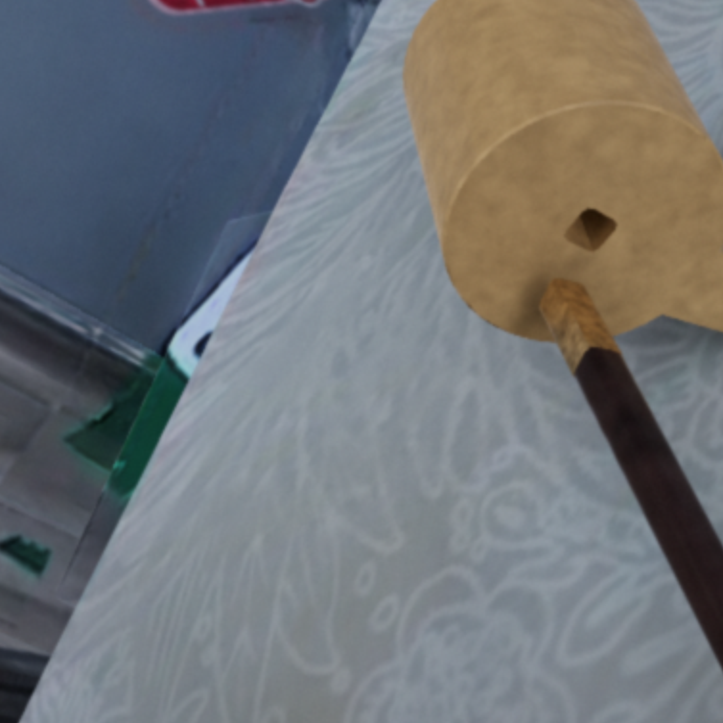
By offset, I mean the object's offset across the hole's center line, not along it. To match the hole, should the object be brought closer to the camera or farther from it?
Closer
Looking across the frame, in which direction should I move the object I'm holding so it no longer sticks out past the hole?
To the right.
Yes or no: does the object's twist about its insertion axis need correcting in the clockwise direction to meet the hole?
Yes
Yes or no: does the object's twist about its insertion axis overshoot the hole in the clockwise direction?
No
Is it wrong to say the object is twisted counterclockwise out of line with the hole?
No
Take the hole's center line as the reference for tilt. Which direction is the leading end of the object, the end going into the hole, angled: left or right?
left
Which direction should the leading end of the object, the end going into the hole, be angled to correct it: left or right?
right
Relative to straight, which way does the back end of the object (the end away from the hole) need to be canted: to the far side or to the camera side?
Far side
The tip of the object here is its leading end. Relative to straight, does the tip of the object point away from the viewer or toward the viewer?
away
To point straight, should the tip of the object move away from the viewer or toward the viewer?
toward
